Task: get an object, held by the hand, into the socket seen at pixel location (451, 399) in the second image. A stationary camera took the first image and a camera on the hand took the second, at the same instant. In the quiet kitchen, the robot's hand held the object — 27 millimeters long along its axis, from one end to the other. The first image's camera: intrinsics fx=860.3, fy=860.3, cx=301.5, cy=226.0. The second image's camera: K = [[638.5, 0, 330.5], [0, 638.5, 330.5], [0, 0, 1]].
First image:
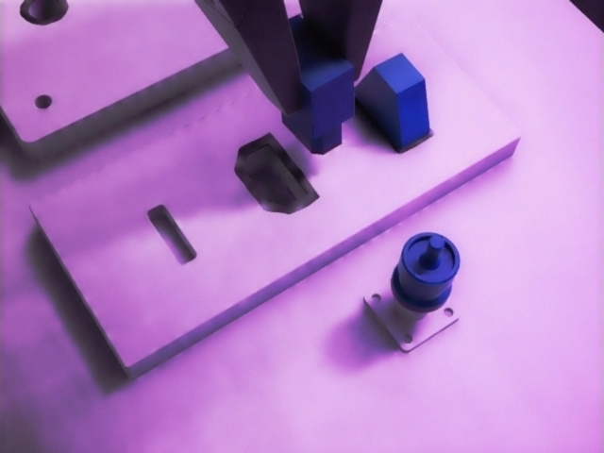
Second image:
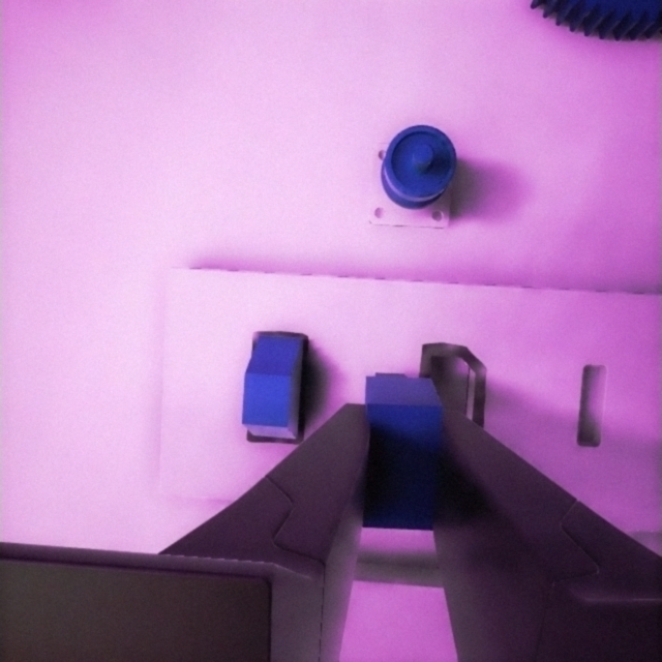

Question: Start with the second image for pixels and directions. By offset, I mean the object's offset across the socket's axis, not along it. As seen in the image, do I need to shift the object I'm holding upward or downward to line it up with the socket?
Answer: upward

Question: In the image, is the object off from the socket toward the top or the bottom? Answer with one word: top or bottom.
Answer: bottom

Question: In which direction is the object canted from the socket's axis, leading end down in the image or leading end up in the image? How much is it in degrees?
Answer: 7° up

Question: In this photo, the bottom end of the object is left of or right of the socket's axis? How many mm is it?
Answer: 12.4 mm left
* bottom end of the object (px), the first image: [309, 130]
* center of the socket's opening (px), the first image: [272, 176]
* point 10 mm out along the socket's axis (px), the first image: [272, 154]
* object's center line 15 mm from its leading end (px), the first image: [306, 88]
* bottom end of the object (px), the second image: [392, 413]
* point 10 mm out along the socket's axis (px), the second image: [457, 408]
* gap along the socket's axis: 7.9 mm
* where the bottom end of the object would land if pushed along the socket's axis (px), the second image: [391, 405]
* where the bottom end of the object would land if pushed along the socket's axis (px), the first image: [308, 148]

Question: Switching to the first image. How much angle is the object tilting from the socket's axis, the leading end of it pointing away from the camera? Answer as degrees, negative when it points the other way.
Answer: -5

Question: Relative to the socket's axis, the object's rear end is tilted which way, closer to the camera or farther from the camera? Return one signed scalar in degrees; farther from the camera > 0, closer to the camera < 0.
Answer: 5
